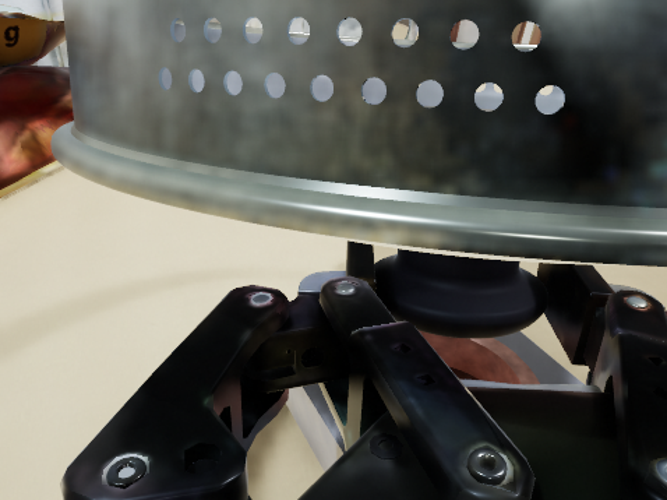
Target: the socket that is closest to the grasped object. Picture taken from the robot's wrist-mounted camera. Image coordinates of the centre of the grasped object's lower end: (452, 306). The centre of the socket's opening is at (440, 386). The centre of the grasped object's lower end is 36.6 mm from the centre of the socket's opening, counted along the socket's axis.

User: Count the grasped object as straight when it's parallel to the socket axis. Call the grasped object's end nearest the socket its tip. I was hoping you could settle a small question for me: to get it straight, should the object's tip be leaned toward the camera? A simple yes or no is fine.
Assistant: No

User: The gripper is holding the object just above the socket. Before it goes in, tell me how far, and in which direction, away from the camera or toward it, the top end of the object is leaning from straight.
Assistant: 13.6 degrees, away from the camera

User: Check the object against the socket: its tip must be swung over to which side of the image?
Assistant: Left

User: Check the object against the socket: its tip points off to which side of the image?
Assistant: Right

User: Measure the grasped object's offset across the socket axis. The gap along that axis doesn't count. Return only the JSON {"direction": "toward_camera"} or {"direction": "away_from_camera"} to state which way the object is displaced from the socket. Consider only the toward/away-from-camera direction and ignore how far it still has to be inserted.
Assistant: {"direction": "toward_camera"}

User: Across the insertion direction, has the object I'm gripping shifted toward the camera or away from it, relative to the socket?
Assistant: It has shifted toward the camera.

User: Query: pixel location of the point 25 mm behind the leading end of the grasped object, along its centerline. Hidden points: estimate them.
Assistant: (460, 228)

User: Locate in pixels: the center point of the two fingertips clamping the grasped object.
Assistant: (452, 253)

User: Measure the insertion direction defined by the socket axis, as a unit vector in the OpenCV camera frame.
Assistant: [-0.04, 0.86, 0.50]

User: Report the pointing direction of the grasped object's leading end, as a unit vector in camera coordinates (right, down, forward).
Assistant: [-0.04, 0.96, 0.28]

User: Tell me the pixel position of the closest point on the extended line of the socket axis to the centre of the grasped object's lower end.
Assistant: (454, 302)

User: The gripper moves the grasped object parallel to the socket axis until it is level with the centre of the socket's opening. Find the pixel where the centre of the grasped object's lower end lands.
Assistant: (438, 391)
